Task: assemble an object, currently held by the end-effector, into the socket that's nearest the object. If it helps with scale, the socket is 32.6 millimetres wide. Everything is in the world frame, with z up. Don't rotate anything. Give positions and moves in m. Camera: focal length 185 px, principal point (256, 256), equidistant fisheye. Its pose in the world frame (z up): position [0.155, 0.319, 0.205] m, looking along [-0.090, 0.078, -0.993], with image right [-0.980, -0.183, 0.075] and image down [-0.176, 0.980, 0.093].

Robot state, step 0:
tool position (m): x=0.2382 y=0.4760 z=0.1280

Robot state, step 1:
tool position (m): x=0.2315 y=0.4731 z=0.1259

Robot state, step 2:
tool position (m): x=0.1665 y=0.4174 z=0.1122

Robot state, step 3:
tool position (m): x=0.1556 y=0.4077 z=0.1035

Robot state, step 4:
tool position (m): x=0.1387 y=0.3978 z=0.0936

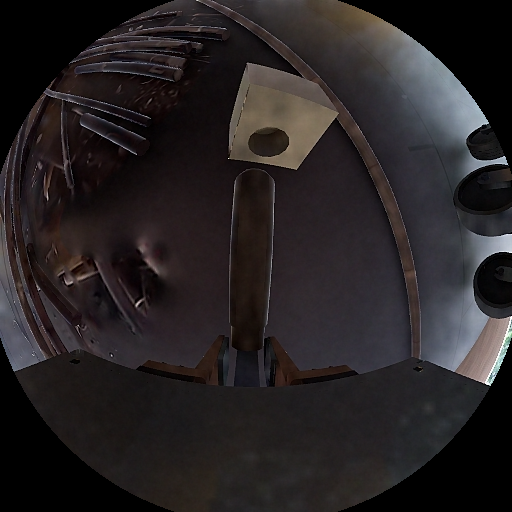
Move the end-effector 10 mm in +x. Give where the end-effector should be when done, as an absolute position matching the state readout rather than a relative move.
x=0.1487 y=0.3978 z=0.0936

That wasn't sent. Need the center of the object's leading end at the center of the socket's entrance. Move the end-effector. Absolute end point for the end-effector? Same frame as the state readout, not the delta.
x=0.1336 y=0.3685 z=0.0955

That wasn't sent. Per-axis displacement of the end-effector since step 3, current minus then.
x=-0.0169 y=-0.0099 z=-0.0099
